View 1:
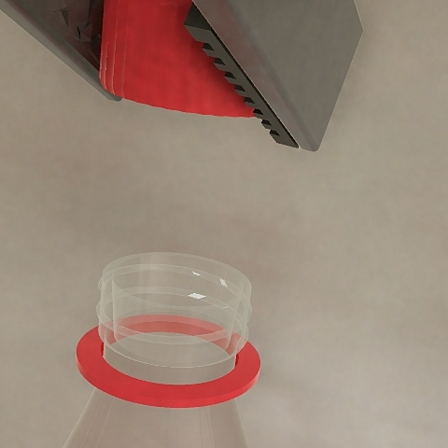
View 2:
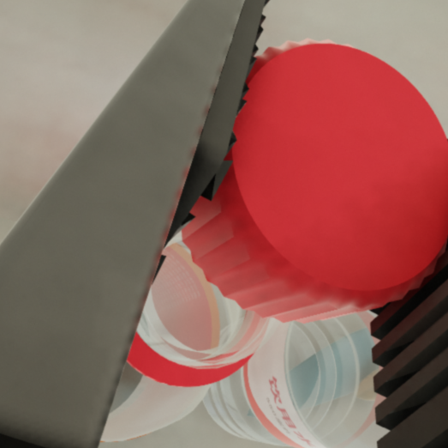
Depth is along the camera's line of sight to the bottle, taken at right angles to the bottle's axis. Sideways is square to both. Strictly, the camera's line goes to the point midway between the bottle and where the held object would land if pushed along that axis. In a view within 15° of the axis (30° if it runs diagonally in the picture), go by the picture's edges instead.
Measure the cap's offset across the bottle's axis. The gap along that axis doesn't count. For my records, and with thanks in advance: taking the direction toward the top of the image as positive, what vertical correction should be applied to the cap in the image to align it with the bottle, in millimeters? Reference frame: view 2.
-6.0 mm
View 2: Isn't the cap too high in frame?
Yes
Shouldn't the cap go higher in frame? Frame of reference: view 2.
No
